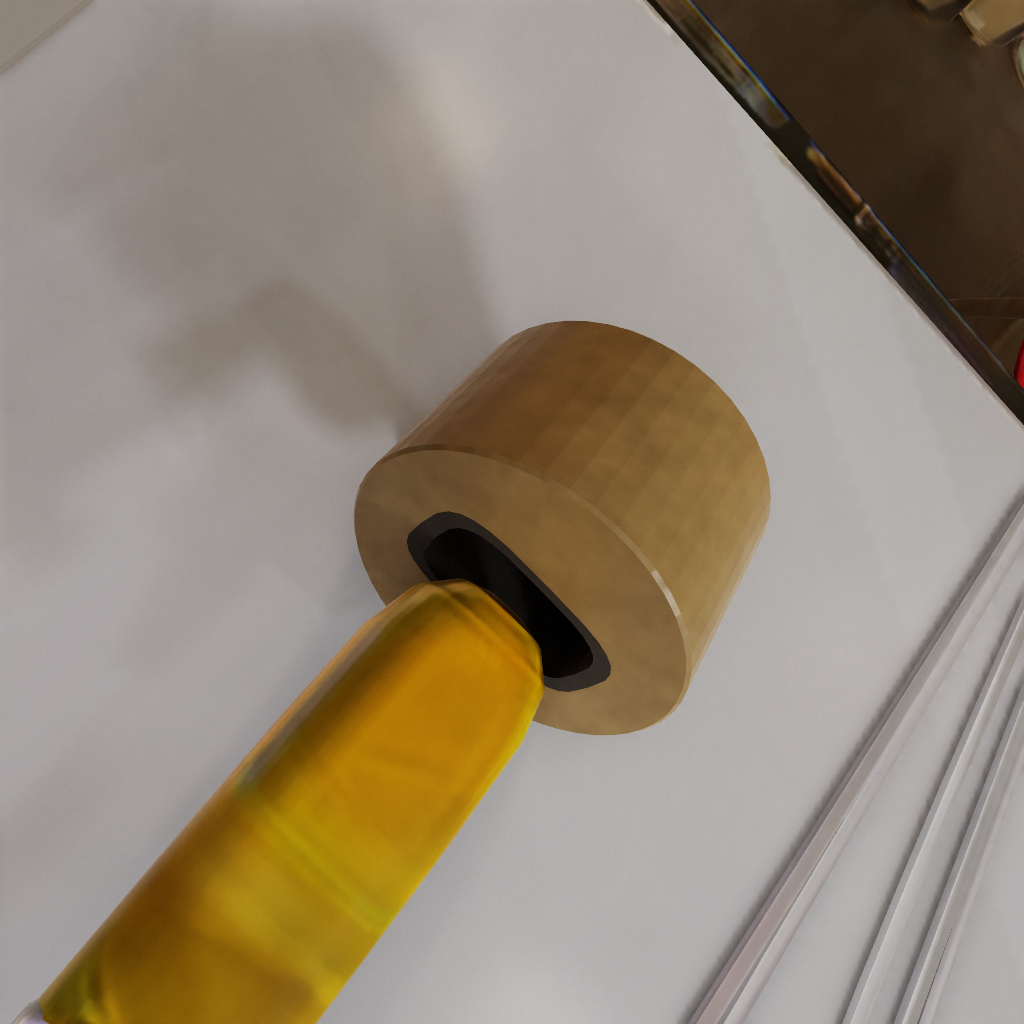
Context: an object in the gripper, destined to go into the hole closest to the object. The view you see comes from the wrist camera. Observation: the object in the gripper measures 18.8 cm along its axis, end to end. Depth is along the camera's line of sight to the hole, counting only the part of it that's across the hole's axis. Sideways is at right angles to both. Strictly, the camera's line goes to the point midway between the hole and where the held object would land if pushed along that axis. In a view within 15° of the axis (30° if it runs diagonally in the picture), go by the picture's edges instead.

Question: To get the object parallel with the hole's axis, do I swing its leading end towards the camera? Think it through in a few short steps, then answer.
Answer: If it were straight, the object would be seen about 57° from end-on
It's seen about 68° from end-on
Its tail end leans 68 - 57 = 11° away from the camera, so its leading end points towards the camera
=> no
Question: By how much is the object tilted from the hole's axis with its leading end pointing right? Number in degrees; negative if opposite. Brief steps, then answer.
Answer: Leading end at (503, 609)
50 mm back along its center line: (276, 898)
If it were straight, that would be at (289, 899)
The difference has a component of 11.6 px left
At about 8.21 px/mm, that's 11.6 / 8.21 = 1.4 mm
Its tail end leans asin(1.4 / 50) = 2° that way, so its leading end points right
=> 2
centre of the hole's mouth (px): (507, 606)
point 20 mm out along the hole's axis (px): (435, 703)
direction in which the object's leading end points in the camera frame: [0.57, -0.68, 0.46]
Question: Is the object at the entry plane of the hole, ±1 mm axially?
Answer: yes
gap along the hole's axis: 0.6 mm
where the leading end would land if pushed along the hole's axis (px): (504, 606)
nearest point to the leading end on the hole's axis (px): (505, 608)
